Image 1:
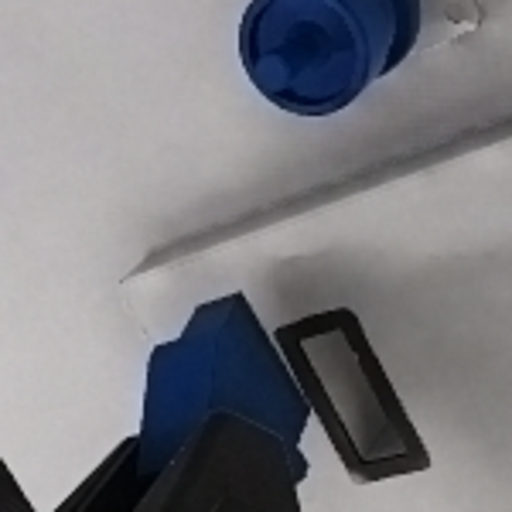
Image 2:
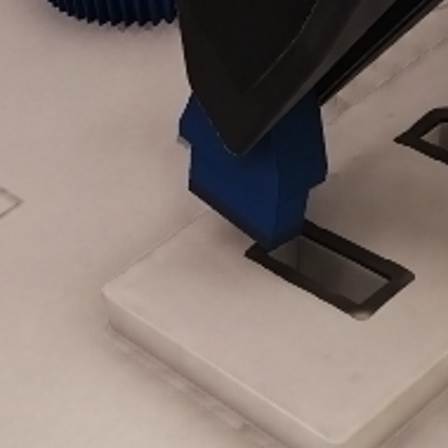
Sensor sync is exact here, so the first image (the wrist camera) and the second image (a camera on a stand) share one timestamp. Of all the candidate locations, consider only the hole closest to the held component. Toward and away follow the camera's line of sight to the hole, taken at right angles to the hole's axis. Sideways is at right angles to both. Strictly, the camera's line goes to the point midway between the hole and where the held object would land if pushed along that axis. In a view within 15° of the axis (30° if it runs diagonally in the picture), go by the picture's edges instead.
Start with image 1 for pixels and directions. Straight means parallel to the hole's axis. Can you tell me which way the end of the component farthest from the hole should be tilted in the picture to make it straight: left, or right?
Left
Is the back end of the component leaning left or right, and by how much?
Right, 11°
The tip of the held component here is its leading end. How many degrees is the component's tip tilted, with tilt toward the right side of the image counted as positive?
-11°
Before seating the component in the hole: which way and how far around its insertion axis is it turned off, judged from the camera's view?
clockwise 3°
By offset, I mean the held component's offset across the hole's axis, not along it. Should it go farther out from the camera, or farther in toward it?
Farther out from the camera, 2.0 mm.
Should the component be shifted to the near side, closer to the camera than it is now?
No
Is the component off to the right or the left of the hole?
It's off to the left.
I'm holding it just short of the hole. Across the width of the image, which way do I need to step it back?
To the right.
